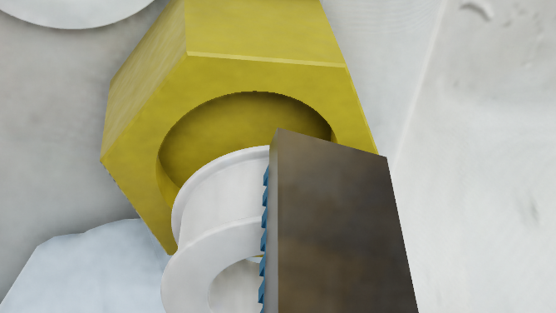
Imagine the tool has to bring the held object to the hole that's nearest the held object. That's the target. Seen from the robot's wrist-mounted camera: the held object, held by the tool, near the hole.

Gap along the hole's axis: 22.8 mm
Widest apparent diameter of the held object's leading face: 214 px
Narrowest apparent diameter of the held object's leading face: 145 px
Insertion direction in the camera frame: [-0.12, -0.60, 0.79]
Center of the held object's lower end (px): (279, 224)
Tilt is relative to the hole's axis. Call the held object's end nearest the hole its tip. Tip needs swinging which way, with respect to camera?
Away from the camera.
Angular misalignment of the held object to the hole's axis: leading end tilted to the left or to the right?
Right
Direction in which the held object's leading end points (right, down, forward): [0.00, -0.66, 0.75]
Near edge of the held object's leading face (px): (266, 144)
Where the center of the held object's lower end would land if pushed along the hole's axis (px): (264, 144)
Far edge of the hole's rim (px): (261, 234)
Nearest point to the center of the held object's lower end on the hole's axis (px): (261, 250)
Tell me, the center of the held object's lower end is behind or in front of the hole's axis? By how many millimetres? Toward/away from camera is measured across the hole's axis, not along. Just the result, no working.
In front, 5.7 mm
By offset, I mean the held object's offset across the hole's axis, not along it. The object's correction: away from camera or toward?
Away from the camera.
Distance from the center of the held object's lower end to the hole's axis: 6.9 mm
